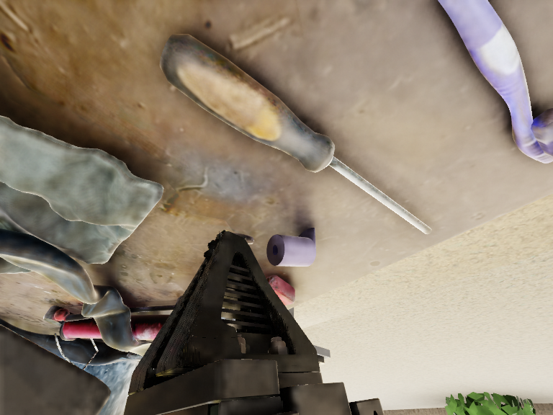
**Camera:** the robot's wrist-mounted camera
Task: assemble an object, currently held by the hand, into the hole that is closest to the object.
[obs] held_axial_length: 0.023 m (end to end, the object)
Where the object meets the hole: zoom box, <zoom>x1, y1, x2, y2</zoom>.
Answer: <zoom>200, 200, 300, 300</zoom>
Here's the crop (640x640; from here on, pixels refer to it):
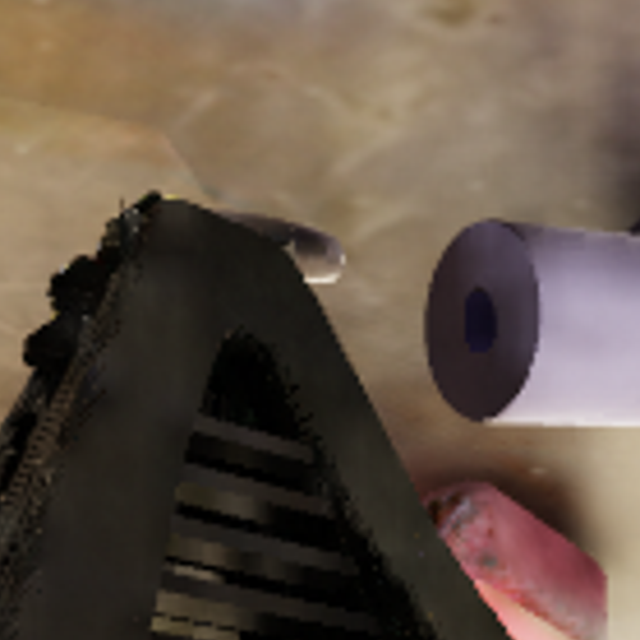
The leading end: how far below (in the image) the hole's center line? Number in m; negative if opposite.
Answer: -0.0054
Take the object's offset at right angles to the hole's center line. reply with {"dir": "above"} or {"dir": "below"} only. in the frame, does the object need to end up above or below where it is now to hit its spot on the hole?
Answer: {"dir": "below"}
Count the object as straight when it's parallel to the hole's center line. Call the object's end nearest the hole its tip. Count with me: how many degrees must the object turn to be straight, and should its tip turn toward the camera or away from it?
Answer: 8 degrees, toward the camera.
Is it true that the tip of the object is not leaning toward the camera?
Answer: Yes
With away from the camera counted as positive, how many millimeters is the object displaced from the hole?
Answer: 1.5 mm
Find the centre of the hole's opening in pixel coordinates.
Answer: (479, 319)
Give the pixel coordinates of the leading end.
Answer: (337, 257)
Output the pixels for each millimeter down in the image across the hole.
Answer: 9.3
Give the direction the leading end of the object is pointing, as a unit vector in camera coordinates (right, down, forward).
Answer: [0.71, 0.16, 0.69]
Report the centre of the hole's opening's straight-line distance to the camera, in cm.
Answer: 17.4 cm
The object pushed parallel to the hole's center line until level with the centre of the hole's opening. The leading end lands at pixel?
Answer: (475, 269)
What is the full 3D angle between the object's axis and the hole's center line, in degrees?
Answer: 8
